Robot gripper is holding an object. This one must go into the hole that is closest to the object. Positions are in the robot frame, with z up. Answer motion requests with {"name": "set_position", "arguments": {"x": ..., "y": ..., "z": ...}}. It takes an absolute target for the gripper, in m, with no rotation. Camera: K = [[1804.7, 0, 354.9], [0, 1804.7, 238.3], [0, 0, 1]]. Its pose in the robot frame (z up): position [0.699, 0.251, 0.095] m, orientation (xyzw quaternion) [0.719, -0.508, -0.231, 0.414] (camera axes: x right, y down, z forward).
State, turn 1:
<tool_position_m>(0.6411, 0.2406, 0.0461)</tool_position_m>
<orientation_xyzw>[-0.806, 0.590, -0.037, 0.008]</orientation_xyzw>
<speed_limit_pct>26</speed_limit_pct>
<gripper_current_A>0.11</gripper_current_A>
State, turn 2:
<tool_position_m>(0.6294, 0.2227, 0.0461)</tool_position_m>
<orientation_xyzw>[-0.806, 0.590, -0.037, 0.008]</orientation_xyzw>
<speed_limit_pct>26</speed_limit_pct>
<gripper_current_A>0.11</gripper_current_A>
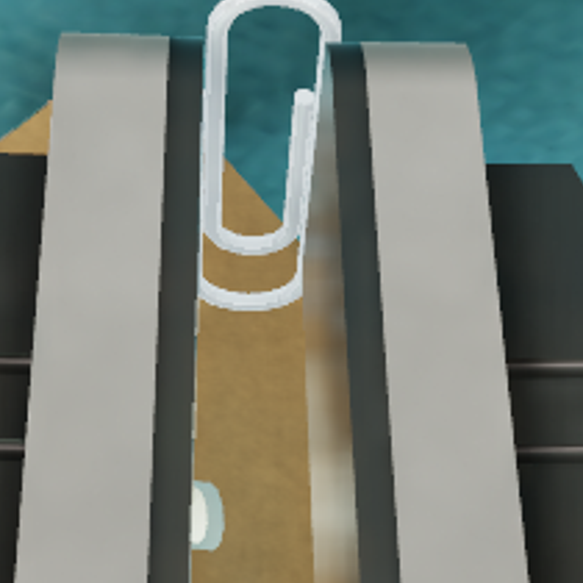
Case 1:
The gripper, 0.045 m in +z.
{"name": "set_position", "arguments": {"x": 0.6294, "y": 0.2227, "z": 0.0911}}

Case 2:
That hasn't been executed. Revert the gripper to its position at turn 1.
{"name": "set_position", "arguments": {"x": 0.6411, "y": 0.2406, "z": 0.0461}}

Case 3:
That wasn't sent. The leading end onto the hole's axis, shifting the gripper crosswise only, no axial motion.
{"name": "set_position", "arguments": {"x": 0.6294, "y": 0.2228, "z": 0.0481}}
